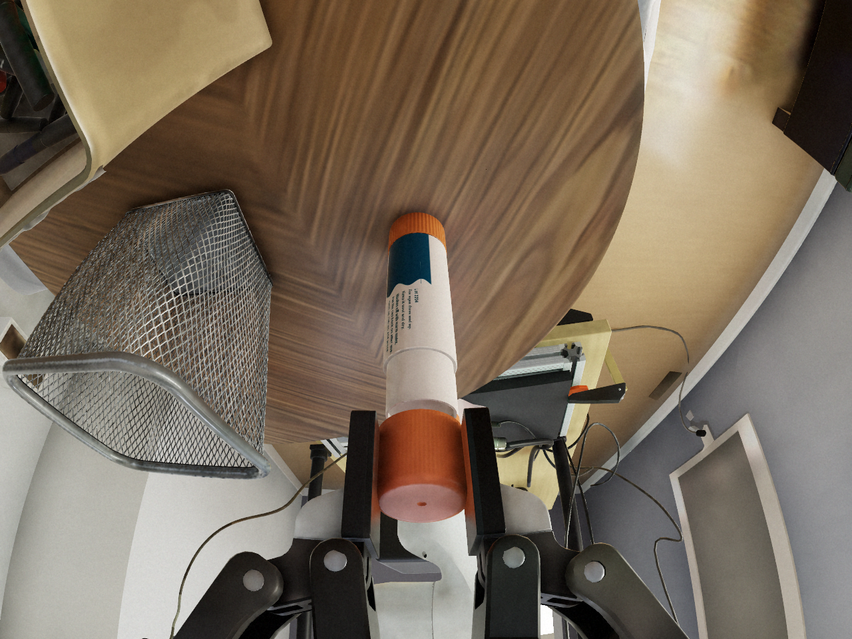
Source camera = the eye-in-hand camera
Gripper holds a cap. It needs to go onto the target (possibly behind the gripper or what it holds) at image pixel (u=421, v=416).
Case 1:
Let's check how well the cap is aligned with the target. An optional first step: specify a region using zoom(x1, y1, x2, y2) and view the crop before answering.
zoom(300, 340, 480, 520)
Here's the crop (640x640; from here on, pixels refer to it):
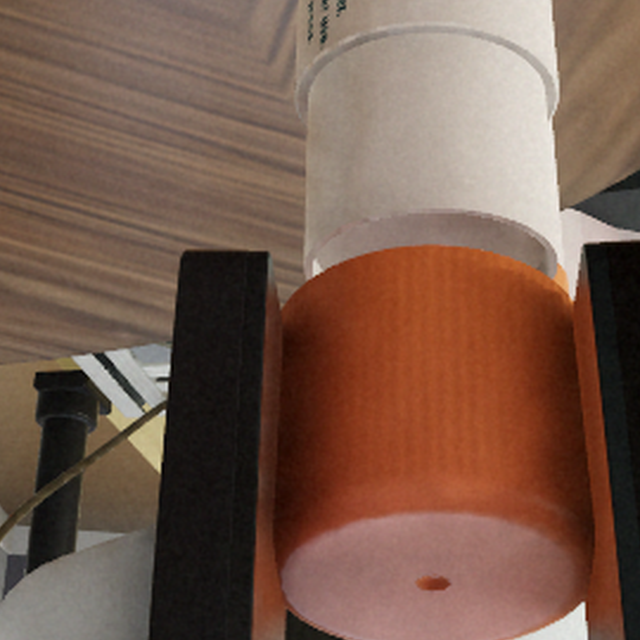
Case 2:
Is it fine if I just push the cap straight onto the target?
No. Swing the cap's rear end 14° farther from the camera, pivoting on its leading end. Move the cap 3.3 mm farther from the camera. Then push it straight on.
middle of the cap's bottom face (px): [429, 344]
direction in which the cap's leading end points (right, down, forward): [-0.02, -0.58, 0.81]
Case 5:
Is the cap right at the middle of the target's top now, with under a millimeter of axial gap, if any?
no
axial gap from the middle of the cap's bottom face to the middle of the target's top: 9.0 mm
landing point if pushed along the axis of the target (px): [427, 256]
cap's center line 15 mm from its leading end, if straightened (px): [433, 503]
